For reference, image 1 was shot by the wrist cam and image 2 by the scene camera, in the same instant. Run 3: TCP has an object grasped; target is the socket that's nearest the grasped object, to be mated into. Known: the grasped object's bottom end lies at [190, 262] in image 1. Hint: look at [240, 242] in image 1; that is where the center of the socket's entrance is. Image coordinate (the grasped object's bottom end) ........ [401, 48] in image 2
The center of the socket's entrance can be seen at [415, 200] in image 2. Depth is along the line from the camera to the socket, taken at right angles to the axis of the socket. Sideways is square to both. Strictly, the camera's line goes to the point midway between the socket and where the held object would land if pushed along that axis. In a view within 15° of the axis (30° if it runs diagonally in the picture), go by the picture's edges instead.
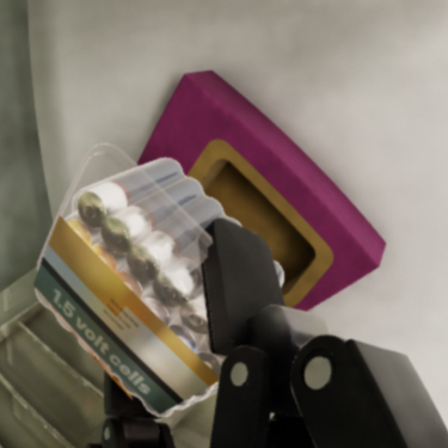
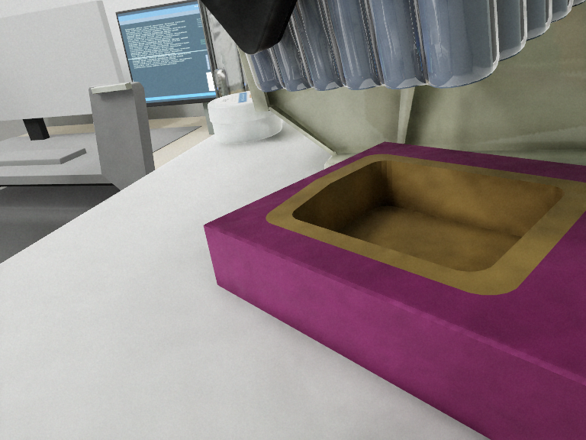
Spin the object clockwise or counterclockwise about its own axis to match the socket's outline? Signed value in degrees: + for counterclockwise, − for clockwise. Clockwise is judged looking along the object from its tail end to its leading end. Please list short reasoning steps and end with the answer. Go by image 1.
Across its leading end, its midline runs from [130, 202] to [249, 322]
Matched to the socket, that would run from [130, 203] to [251, 321]
So it's rolled about 1° clockwise
So: 1
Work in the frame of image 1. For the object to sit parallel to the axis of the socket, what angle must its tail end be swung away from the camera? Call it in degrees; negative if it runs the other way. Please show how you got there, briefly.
If it were straight, the object would be seen about 49° from end-on
It's seen about 39° from end-on
Its tail end leans 49 - 39 = 10° toward the camera, so its leading end points away from the camera
So: 10
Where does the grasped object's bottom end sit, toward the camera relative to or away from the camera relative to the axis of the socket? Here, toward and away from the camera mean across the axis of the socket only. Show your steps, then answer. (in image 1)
Image 1: leading end at [190, 262], socket at [240, 242]
Image 2: leading end at [401, 48], socket at [415, 200]
Let g be the gap along the axis, d the offset away from image 1's camera, and s the offset downward in image 1
s ≈ -8.1 mm
In image 1 it looks 18.6 mm out along the axis: 0.65 g + 0.76 d + 0.03 s = 18.6
In image 2 it looks 36.3 mm out along the axis: 0.92 g + 0.33 d + 0.23 s = 36.3
Solving: g = 47.0 mm, d = -15.4 mm
So: Toward
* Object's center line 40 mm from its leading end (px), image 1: [128, 321]
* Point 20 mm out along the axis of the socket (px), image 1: [219, 262]
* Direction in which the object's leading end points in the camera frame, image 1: [0.43, -0.48, 0.76]
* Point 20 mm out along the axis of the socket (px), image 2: [414, 139]
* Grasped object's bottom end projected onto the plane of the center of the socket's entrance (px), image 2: [406, 225]
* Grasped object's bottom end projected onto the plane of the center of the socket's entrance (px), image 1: [248, 212]
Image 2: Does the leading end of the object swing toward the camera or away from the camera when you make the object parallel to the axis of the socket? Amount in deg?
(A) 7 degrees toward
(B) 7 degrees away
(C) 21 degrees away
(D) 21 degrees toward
A
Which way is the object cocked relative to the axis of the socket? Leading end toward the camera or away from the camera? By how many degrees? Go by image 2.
Away, 7 degrees
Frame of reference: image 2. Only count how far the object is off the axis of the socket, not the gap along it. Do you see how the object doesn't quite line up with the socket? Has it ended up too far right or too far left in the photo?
It's ended up too far left.
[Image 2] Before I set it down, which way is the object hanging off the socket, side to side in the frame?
Left
